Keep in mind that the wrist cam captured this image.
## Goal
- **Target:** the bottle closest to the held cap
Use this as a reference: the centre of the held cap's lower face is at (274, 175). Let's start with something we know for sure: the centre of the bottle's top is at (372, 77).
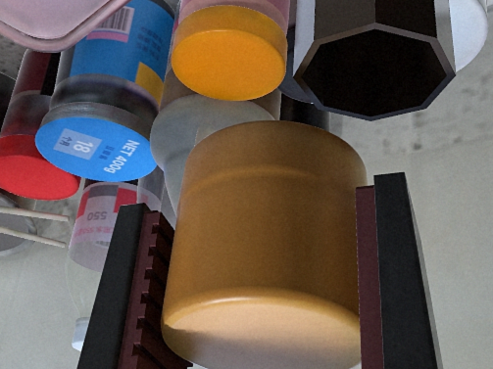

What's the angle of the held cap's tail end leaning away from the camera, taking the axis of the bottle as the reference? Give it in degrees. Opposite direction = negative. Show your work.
If it were straight, the held cap would be seen about 61° from end-on
It's seen about 55° from end-on
Its tail end leans 61 - 55 = 6° toward the camera, so its leading end points away from the camera
Final answer: -6

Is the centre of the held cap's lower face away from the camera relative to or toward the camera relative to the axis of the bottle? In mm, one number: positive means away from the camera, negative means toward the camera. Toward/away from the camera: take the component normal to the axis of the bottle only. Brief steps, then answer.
Leading end at (274, 175), bottle at (372, 77)
Gap along the axis ≈ 14.9 mm
Pushed straight on, it lands at (279, 108)
Its miss has a component of 32.8 px away from the camera
Scale that way ≈ 3.16 px/mm
Offset = 32.8 / 3.16 = 10.4 mm
Final answer: 10.4

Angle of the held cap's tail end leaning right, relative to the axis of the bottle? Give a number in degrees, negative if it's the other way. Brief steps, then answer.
Leading end at (274, 175)
30 mm back along its center line: (267, 332)
If it were straight, that would be at (264, 338)
The difference has a component of 4.2 px right
At about 6.3 px/mm, that's 4.2 / 6.3 = 0.7 mm
Its tail end leans asin(0.7 / 30) = 1° that way, so its leading end points left
Final answer: 1

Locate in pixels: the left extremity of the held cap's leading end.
(185, 174)

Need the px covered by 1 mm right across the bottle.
5.7

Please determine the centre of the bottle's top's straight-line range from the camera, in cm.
13.3 cm

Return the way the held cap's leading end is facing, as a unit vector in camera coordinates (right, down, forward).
[0.08, -0.79, 0.61]
